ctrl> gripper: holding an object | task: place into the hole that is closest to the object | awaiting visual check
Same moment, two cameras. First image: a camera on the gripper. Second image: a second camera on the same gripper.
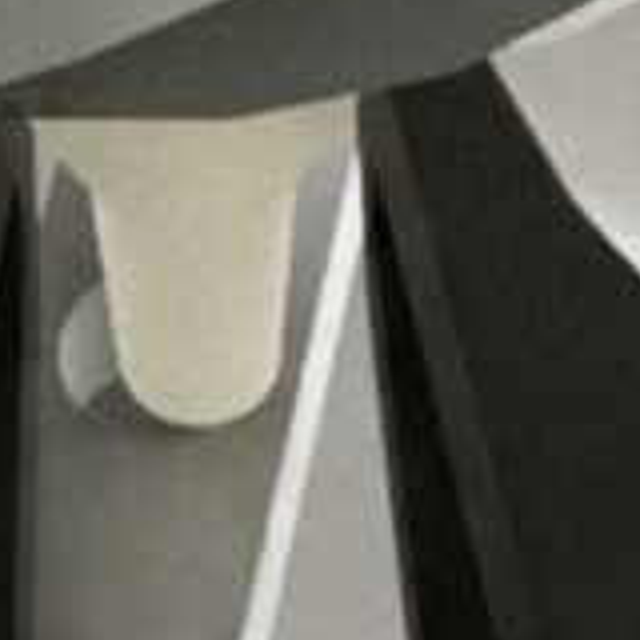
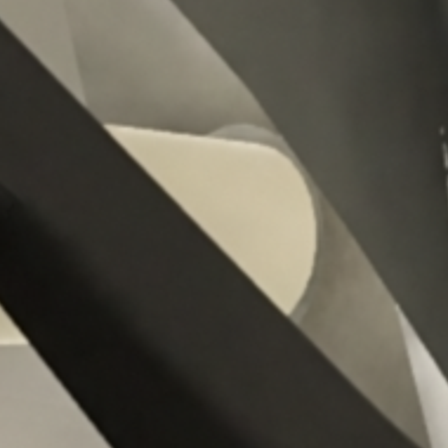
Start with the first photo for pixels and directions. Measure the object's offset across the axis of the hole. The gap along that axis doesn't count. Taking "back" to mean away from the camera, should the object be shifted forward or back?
back
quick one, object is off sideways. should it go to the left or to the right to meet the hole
to the left
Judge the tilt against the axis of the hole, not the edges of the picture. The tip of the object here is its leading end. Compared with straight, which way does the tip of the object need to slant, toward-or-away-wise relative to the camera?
Away from the camera
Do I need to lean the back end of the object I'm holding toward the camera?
Yes.
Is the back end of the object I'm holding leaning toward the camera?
No.
